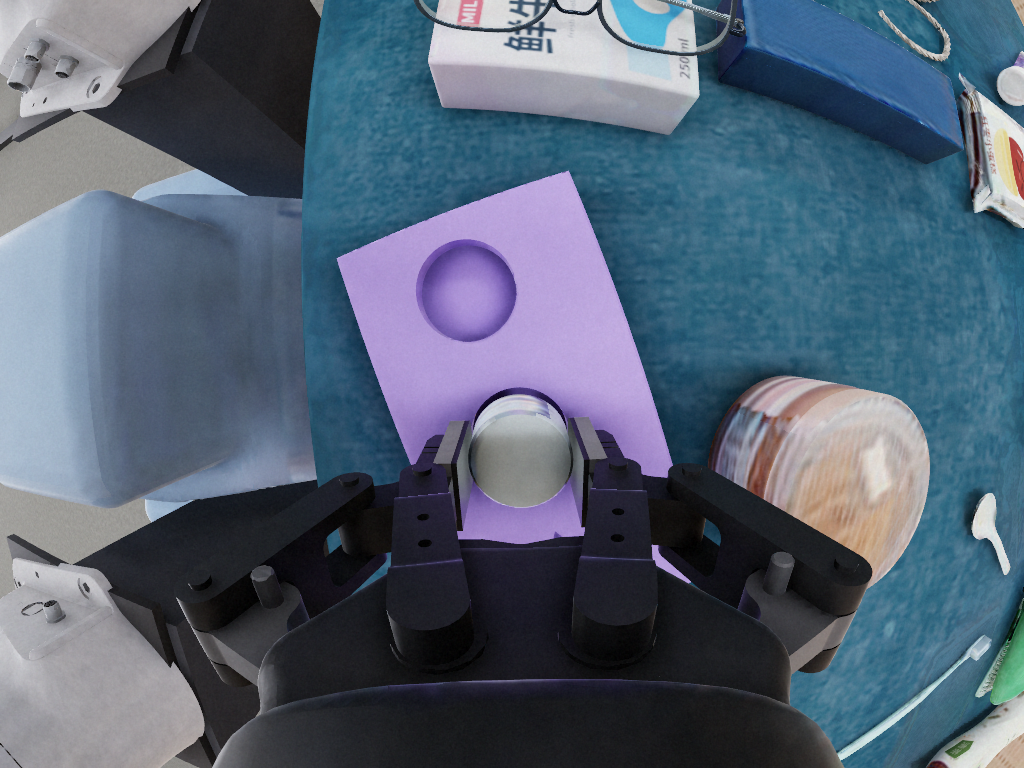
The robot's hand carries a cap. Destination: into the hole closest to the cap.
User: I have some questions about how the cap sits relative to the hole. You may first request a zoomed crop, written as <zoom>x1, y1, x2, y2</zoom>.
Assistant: <zoom>430, 350, 620, 540</zoom>
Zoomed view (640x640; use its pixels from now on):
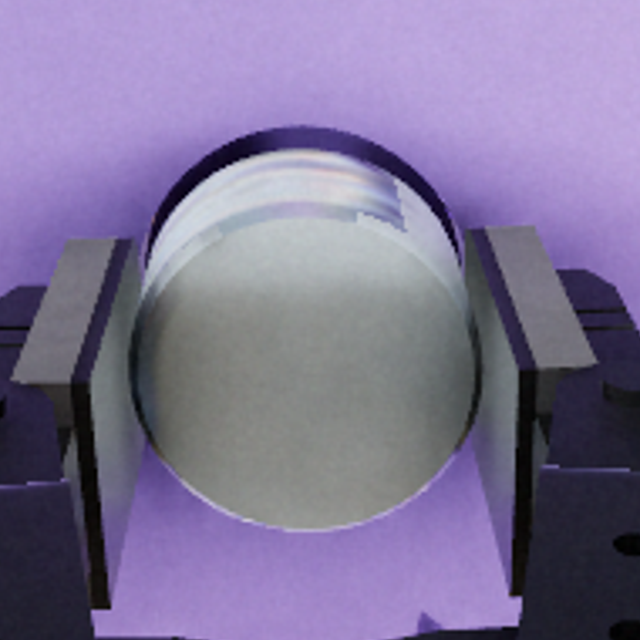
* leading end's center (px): [304, 306]
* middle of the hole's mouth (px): [304, 298]
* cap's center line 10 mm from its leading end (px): [305, 345]
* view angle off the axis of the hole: 12 degrees
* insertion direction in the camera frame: [0.01, -0.09, 1.00]
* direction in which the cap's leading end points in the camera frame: [0.00, -0.27, 0.96]

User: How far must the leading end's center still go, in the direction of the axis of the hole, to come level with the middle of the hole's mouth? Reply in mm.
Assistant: Hard to tell from nearly end-on: about 0 to 14 mm. A side view would help.
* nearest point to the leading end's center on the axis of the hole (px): [305, 306]
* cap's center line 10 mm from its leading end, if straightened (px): [305, 327]
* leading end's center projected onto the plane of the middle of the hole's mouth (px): [303, 298]

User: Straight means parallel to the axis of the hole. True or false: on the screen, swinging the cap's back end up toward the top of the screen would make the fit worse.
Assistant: False

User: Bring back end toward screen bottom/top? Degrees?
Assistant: Toward screen top, 11°
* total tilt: 11 degrees
